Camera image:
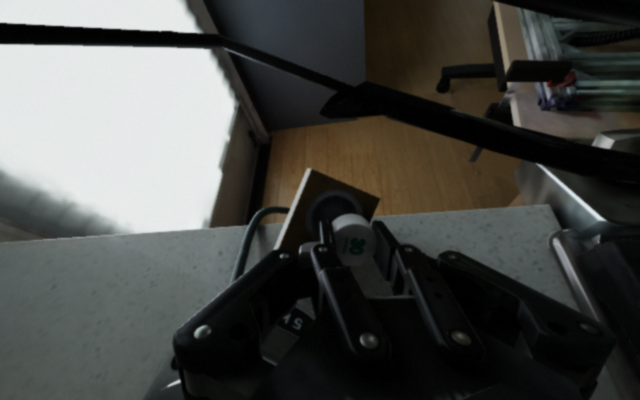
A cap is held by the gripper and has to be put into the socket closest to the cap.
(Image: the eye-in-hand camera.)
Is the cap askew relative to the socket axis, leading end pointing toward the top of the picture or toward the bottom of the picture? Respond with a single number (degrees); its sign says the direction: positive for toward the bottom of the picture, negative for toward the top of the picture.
-10

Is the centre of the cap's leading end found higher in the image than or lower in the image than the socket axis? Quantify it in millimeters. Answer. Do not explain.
Lower, 9.9 mm

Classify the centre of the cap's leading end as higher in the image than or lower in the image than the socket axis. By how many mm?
Lower, 9.9 mm

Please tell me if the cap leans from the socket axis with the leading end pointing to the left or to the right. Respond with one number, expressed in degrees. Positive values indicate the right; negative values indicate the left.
8
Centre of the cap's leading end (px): (349, 234)
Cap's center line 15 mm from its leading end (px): (353, 245)
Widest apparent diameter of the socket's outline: 48 px
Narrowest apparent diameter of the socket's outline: 46 px
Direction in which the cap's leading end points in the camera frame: [-0.04, -0.32, 0.95]
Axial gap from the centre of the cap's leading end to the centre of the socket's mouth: 4.6 mm
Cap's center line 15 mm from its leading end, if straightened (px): (356, 241)
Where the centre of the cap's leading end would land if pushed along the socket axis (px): (347, 232)
